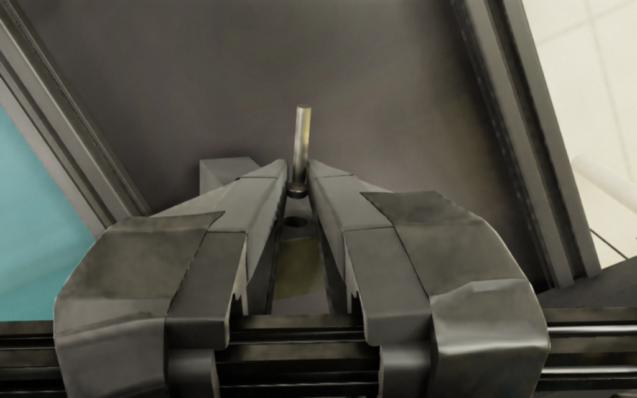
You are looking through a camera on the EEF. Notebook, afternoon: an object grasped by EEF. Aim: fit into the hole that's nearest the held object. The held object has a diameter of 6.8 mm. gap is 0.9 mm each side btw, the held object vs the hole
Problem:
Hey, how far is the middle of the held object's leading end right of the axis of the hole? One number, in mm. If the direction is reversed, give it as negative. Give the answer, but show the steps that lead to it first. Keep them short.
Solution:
Leading end at x=296, y=194, hole at x=295, y=221
Gap along the axis ≈ 10.5 mm
Pushed straight in, it lands at x=294, y=225
Its miss has a component of 0.4 px left
Scale that way ≈ 3.12 px/mm
Offset = 0.4 / 3.12 = 0.1 mm
So: -0.1

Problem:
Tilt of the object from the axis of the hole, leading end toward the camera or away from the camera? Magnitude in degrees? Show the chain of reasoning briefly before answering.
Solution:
Leading end at x=296, y=194
20 mm back along its center line: x=301, y=134
If it were straight, that would be at x=301, y=131
The difference has a component of 2.1 px toward the camera
At about 0.87 px/mm, that's 2.1 / 0.87 = 2.4 mm
Its tail end leans asin(2.4 / 20) = 7° that way, so its leading end points away from the camera
So: Away, 7°

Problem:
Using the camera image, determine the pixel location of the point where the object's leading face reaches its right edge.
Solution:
x=307, y=195

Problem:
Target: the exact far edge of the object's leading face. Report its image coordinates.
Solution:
x=297, y=189

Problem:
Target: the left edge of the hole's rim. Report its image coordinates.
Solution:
x=281, y=220

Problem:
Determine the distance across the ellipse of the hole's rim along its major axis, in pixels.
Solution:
26 px

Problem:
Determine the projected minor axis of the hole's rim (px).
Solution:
11 px

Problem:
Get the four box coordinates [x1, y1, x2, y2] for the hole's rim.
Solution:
[281, 216, 308, 227]

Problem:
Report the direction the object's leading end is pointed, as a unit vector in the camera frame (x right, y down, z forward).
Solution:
[-0.08, 0.87, 0.48]

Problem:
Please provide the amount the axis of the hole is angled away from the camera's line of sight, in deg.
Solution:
66°

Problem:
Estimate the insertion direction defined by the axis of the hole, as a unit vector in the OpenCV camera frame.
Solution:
[-0.08, 0.93, 0.37]
